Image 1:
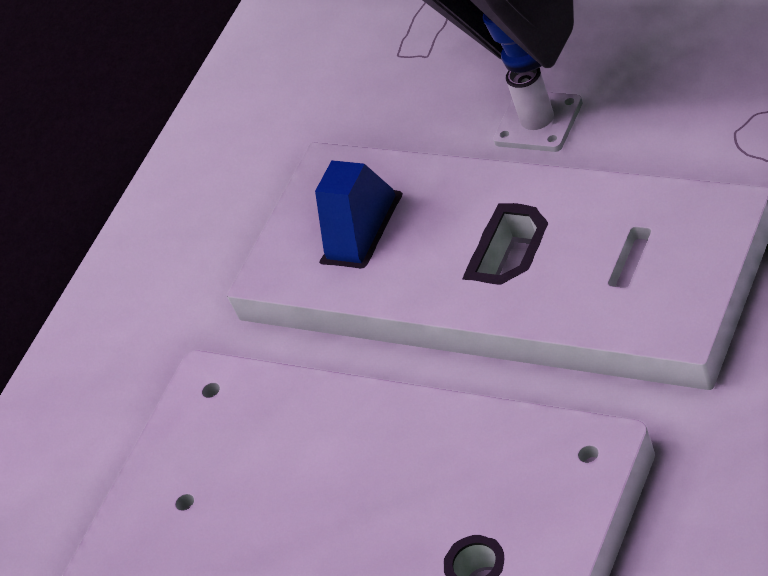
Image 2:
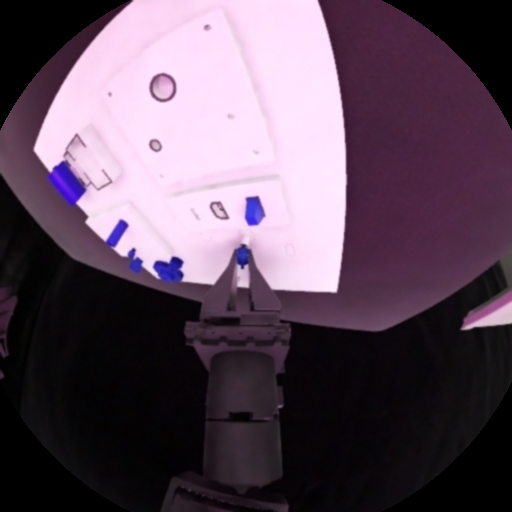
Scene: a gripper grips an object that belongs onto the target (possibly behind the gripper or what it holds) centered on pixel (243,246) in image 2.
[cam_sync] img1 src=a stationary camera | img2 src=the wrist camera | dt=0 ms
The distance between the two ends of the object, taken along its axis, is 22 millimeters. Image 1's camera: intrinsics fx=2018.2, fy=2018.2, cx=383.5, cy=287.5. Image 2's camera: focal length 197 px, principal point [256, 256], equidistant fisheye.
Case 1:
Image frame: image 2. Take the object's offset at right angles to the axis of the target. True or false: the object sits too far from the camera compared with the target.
True

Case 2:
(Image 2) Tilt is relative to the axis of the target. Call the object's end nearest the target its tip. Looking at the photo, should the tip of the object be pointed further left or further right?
It should be pointed further right.

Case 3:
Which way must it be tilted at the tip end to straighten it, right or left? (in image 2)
right

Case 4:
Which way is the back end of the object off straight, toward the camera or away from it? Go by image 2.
Toward the camera, by 3°.

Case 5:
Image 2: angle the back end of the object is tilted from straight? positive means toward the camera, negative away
+3°
